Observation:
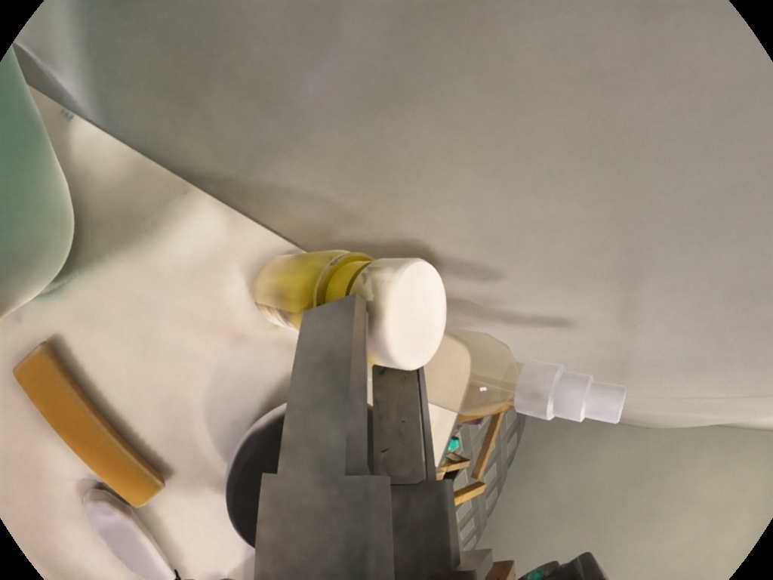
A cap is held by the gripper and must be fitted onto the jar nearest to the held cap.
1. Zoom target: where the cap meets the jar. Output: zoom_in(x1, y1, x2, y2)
zoom_in(300, 240, 460, 400)
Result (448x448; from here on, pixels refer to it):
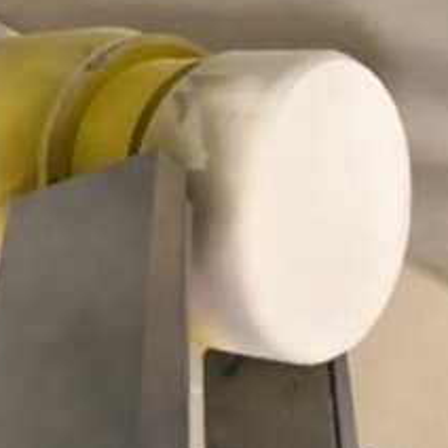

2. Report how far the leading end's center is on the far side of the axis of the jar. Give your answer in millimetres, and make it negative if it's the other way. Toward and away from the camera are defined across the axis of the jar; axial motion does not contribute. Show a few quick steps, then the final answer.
Leading end at (231, 200), jar at (219, 173)
Gap along the axis ≈ 5.2 mm
Pushed straight on, it lands at (199, 195)
Its miss has a component of 16.1 px to the near side
Scale that way ≈ 6.74 px/mm
Offset = 16.1 / 6.74 = 2.4 mm
Answer: -2.4

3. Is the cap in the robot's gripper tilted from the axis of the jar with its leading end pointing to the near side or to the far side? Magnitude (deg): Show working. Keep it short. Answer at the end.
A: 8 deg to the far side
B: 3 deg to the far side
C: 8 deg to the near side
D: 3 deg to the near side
If it were straight, the cap would be seen about 43° from end-on
It's seen about 51° from end-on
Its tail end leans 51 - 43 = 8° to the far side, so its leading end points to the near side
Answer: C

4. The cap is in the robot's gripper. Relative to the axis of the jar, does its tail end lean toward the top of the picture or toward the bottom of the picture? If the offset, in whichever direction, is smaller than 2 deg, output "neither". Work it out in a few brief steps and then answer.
Leading end at (231, 200)
10 mm back along its center line: (309, 206)
If it were straight, that would be at (299, 210)
The difference has a component of 5.2 px toward the top of the picture
At about 10.11 px/mm, that's 5.2 / 10.11 = 0.5 mm
Its tail end leans asin(0.5 / 10) = 3° that way, so its leading end points toward the bottom of the picture
Answer: up
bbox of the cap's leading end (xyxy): [125, 52, 312, 346]
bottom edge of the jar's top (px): (203, 287)
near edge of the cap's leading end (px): (126, 186)
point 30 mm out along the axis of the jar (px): (441, 199)
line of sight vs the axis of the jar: 42 deg
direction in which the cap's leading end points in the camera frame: [-0.79, -0.02, 0.62]
